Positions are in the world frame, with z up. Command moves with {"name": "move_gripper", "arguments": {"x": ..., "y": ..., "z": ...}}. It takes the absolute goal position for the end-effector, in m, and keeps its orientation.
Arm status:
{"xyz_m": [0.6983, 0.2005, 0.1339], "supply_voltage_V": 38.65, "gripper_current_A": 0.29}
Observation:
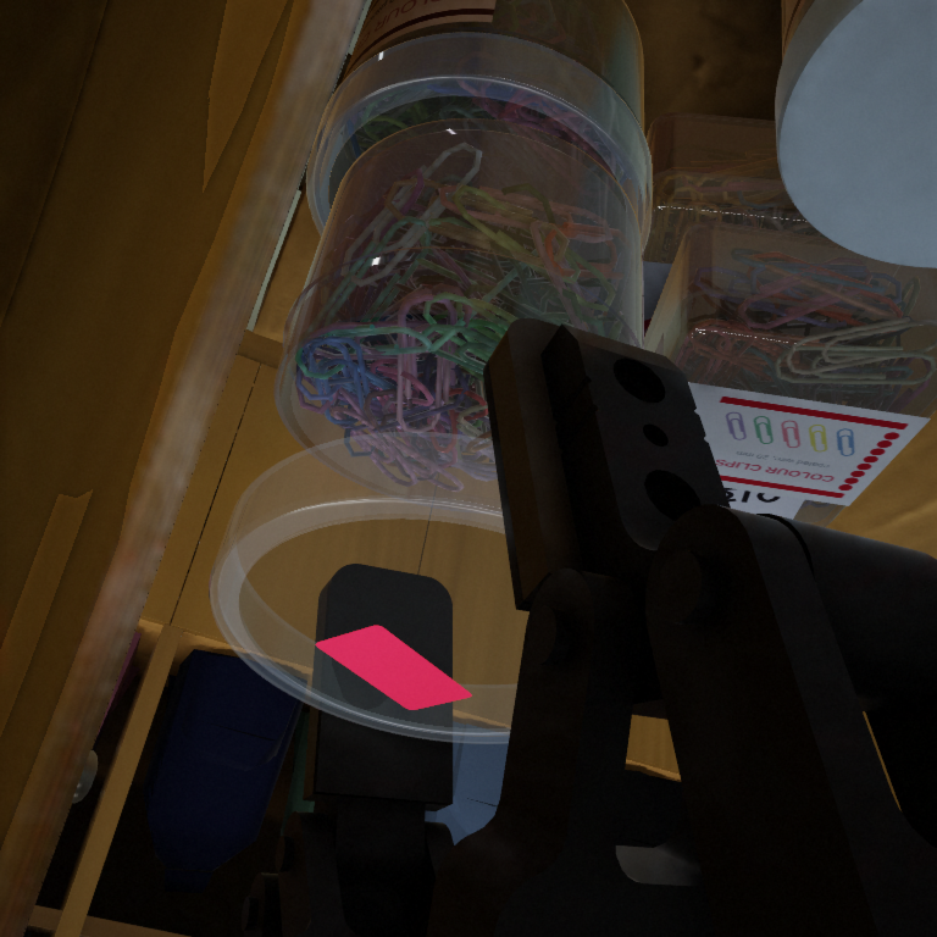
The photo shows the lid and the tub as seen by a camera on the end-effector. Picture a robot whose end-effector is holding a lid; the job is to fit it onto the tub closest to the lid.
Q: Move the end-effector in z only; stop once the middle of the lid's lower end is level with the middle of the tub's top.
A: {"name": "move_gripper", "arguments": {"x": 0.6983, "y": 0.2005, "z": 0.1056}}

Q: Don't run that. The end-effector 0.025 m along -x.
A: {"name": "move_gripper", "arguments": {"x": 0.6733, "y": 0.2005, "z": 0.1339}}
